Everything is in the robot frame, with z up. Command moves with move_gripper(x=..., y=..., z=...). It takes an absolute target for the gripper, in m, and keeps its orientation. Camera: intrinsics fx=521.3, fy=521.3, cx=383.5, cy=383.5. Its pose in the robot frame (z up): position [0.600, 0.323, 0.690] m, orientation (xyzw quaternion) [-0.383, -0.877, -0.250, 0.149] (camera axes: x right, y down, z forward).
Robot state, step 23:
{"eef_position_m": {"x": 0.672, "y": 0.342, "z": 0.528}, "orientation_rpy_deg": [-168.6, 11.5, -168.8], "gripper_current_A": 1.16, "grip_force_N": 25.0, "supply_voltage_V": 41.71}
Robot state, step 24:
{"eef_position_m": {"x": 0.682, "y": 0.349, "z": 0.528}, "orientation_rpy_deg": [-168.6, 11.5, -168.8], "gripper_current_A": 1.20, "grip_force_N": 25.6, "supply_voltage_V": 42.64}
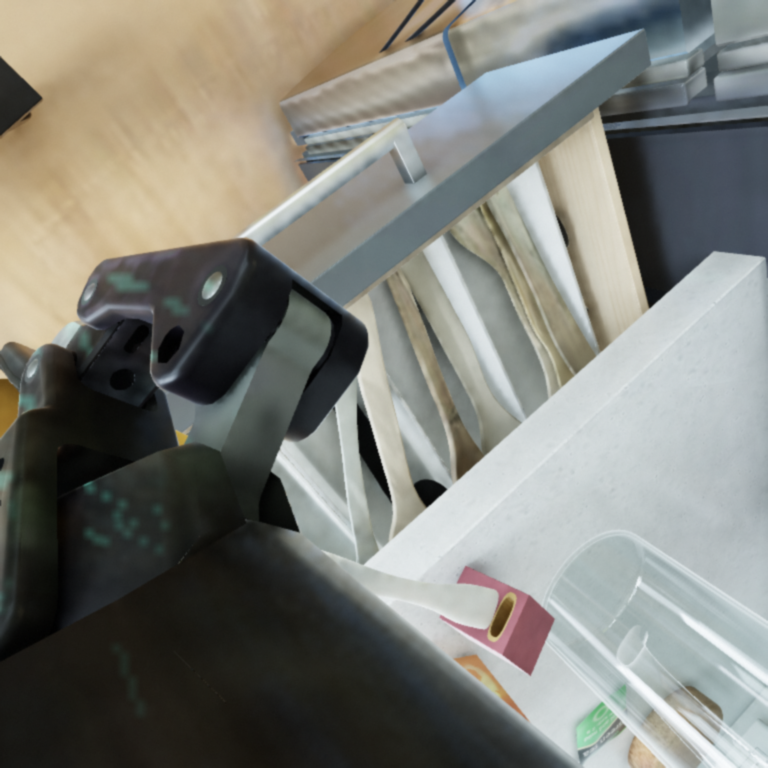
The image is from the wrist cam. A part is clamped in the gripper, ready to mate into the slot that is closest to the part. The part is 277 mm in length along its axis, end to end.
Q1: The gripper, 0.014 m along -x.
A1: move_gripper(x=0.668, y=0.349, z=0.528)

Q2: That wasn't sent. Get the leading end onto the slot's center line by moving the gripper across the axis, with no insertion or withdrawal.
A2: move_gripper(x=0.681, y=0.349, z=0.531)

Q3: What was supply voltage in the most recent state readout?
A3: 42.64 V

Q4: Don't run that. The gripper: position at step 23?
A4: {"x": 0.672, "y": 0.342, "z": 0.528}
